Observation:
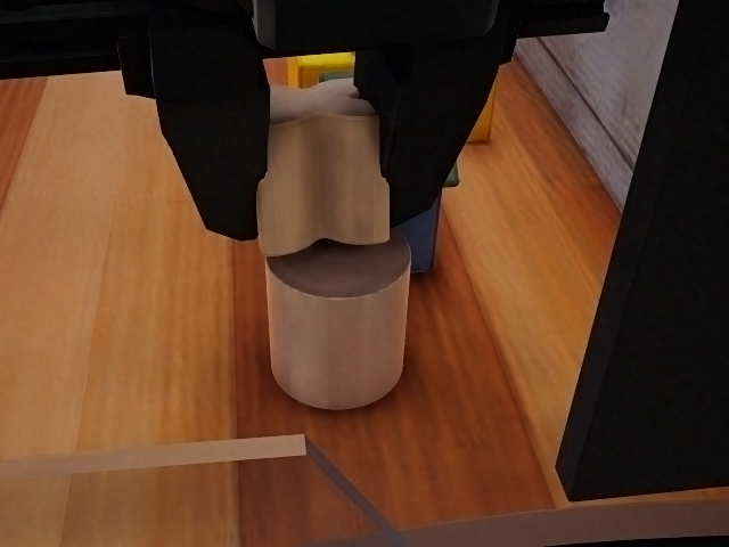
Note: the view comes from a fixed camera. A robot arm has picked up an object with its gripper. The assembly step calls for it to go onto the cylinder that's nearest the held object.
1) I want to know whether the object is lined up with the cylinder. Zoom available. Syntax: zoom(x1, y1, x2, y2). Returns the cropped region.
zoom(90, 60, 440, 410)
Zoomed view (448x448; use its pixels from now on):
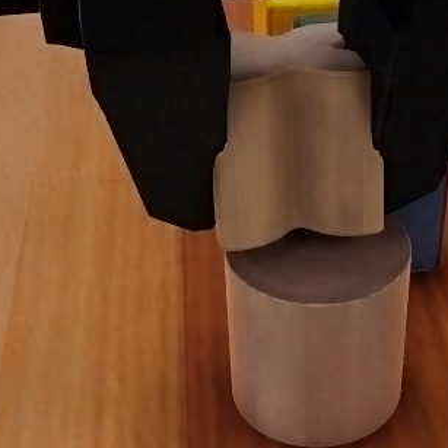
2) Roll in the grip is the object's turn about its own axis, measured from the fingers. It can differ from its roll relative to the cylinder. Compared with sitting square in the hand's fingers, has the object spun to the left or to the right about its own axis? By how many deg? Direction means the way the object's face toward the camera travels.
Left, 1 degree
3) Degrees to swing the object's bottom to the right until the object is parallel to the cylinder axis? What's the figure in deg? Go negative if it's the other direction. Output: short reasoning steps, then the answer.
Bottom at [290, 209]
20 mm back along its center line: [284, 84]
If it were straight, that would be at [290, 93]
The difference has a component of 5.7 px to the left
At about 6.96 px/mm, that's 5.7 / 6.96 = 0.8 mm
Its top leans asin(0.8 / 20) = 2° that way, so its bottom points to the right
Answer: -2
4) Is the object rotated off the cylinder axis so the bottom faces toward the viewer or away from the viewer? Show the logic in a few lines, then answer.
If it were straight, the object would be seen about 55° from end-on
It's seen about 65° from end-on
Its top leans 65 - 55 = 10° away from the viewer, so its bottom points toward the viewer
Answer: Toward
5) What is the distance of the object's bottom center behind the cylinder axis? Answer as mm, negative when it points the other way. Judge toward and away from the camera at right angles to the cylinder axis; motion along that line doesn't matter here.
+3.8
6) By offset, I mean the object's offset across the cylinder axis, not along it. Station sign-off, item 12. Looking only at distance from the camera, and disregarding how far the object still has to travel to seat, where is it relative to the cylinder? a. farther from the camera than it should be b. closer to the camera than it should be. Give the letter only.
a
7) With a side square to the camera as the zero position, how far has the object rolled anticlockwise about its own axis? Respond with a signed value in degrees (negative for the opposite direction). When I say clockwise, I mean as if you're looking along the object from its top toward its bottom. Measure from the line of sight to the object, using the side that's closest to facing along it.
+9
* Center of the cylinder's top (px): [318, 243]
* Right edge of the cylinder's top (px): [412, 244]
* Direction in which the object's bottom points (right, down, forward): [0.02, 0.88, 0.48]
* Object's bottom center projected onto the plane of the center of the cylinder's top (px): [290, 229]
